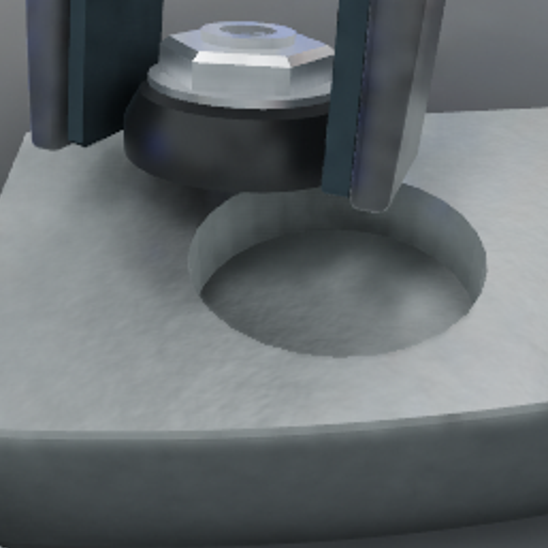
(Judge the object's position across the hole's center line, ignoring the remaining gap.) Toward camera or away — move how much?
15.6 mm toward the camera.

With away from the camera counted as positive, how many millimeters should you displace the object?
-15.6 mm

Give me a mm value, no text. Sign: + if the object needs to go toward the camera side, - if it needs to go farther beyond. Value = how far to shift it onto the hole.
15.6

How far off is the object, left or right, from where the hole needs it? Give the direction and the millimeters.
11.2 mm left

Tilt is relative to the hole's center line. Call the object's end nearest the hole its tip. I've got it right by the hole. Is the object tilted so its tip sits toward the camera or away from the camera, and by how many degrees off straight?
Tip toward the camera, 11°

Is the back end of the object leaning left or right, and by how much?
Right, 4°

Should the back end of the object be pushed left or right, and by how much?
Left, 4°
